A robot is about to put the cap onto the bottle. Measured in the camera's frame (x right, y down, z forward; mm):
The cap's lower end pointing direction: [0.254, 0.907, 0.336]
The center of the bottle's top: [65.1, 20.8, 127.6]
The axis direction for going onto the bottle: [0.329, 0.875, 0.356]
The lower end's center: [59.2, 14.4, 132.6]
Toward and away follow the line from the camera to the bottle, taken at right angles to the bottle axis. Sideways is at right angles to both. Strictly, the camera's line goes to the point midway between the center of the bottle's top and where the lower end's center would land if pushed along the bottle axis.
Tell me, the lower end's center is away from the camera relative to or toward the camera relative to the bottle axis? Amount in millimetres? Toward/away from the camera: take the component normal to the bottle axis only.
Away, 5 mm
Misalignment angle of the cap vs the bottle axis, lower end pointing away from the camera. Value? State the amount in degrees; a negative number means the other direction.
-3
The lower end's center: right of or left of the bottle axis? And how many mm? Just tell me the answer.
Left, 6 mm
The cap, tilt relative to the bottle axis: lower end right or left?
Left
